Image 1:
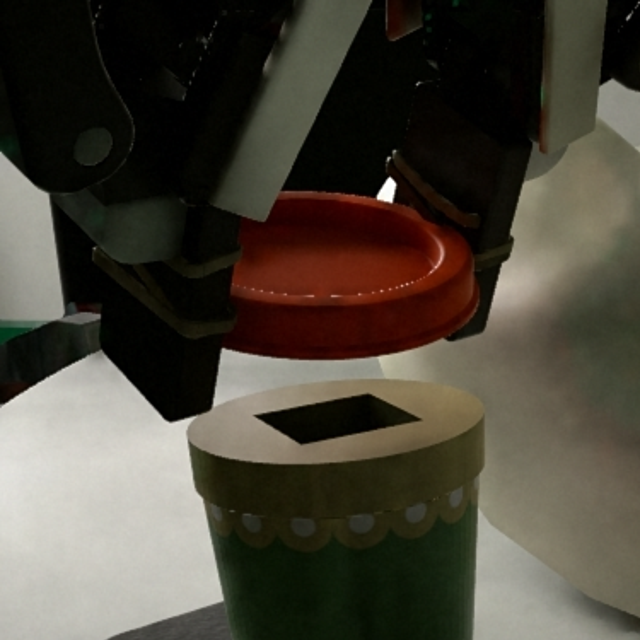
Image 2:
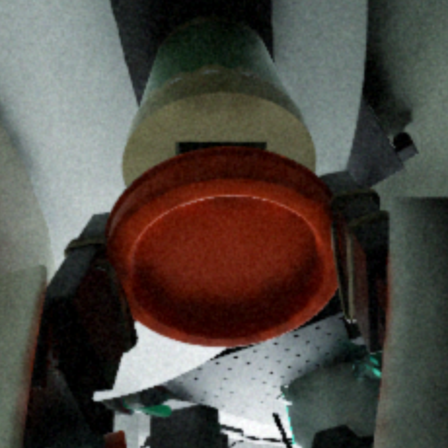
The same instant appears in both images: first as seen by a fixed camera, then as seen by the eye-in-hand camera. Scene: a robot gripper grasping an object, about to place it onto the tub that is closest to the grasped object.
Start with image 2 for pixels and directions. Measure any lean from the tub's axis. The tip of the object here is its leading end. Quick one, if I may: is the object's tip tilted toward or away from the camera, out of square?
Away
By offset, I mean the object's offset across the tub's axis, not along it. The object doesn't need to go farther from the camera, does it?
No, it doesn't.
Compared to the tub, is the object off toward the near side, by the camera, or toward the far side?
Toward the far side, 4.2 mm.
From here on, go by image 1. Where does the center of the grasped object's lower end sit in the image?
(312, 289)
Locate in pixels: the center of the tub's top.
(336, 416)
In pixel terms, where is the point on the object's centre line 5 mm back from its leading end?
(313, 259)
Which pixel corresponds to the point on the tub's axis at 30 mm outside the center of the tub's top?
(319, 227)
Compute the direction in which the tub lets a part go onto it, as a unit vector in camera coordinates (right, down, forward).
[0.05, 0.96, 0.29]
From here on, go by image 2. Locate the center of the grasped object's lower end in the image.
(225, 252)
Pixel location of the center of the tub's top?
(219, 174)
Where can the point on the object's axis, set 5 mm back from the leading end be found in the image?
(227, 268)
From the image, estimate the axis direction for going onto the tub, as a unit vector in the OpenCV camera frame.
[-0.05, -0.63, 0.77]
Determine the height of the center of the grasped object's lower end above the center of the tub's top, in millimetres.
19.7 mm
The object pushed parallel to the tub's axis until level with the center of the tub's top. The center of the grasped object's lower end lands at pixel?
(220, 187)
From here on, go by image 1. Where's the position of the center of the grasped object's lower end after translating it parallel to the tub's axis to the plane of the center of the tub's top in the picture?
(324, 410)
